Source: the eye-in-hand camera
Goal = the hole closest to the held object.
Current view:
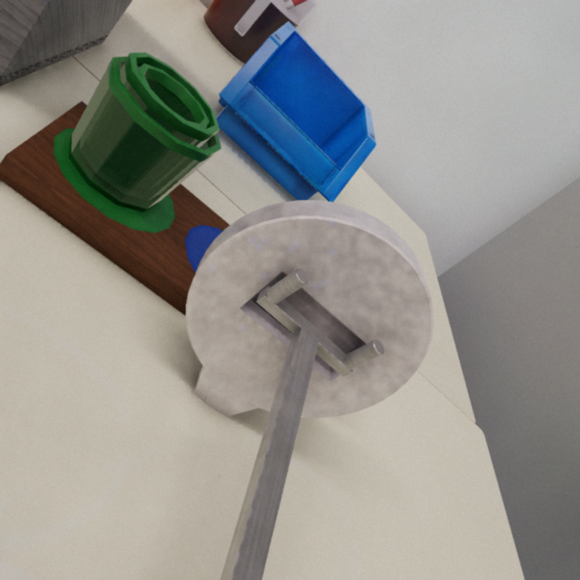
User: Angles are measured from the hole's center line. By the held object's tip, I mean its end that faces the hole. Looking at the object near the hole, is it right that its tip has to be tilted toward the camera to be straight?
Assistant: No
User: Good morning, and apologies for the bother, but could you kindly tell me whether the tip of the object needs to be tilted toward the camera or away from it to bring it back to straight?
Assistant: Away
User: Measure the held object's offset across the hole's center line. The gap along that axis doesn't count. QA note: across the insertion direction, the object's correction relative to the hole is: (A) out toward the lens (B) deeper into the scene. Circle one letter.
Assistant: B
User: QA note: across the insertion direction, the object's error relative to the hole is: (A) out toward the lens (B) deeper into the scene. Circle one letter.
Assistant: A
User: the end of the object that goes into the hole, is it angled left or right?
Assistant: right
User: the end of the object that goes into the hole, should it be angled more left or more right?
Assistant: left
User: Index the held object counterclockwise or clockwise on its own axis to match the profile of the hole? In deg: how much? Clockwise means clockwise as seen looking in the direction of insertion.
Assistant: 1° counterclockwise
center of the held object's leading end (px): (323, 318)
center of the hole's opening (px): (307, 329)
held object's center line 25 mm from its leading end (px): (311, 369)
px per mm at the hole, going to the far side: 2.1
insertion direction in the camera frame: [0.06, -0.53, 0.84]
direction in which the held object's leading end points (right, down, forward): [0.21, -0.63, 0.75]
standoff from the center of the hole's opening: 5.6 mm
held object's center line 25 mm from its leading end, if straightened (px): (322, 363)
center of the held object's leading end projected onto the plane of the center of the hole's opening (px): (323, 310)
